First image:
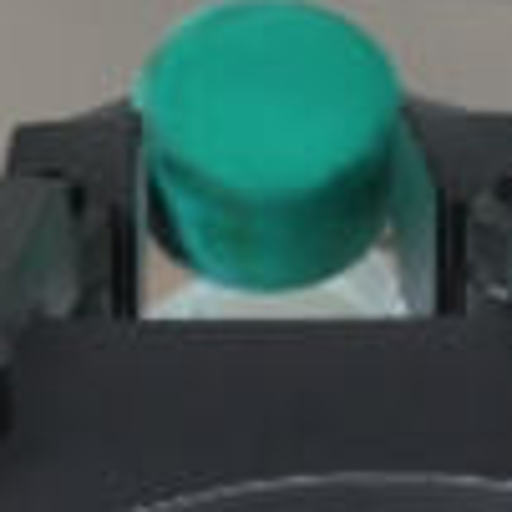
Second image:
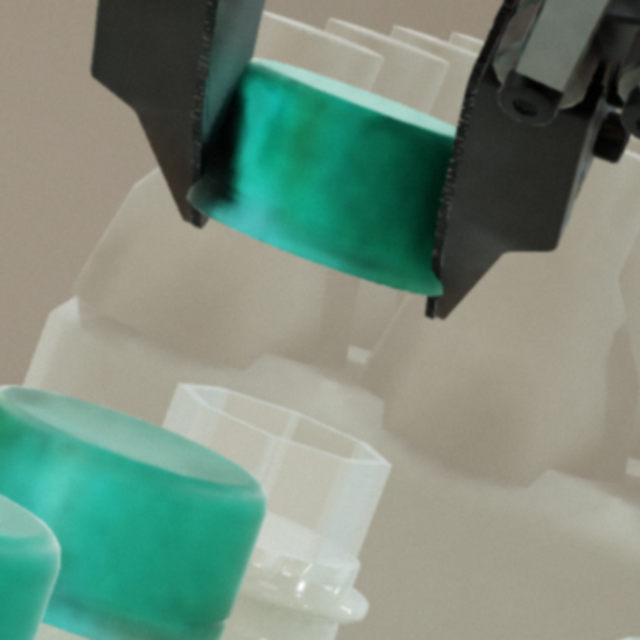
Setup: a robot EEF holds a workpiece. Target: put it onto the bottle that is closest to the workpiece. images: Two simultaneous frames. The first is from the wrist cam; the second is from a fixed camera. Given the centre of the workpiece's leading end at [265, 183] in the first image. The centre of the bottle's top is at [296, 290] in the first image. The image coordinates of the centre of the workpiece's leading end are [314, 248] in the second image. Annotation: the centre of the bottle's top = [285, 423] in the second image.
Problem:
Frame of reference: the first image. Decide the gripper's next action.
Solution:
Move the workpiece 4.6 mm to the right and 3.1 mm toward the viewer. Then slide it straight on.
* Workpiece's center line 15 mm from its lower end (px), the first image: [268, 108]
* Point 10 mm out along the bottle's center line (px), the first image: [299, 248]
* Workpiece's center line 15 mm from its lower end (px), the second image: [361, 123]
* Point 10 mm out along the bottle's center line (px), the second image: [316, 340]
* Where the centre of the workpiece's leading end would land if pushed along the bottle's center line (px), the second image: [254, 407]
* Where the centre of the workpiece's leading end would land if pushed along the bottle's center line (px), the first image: [260, 266]
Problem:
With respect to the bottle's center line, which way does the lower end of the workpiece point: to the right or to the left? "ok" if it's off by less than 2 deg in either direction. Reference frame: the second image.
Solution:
ok
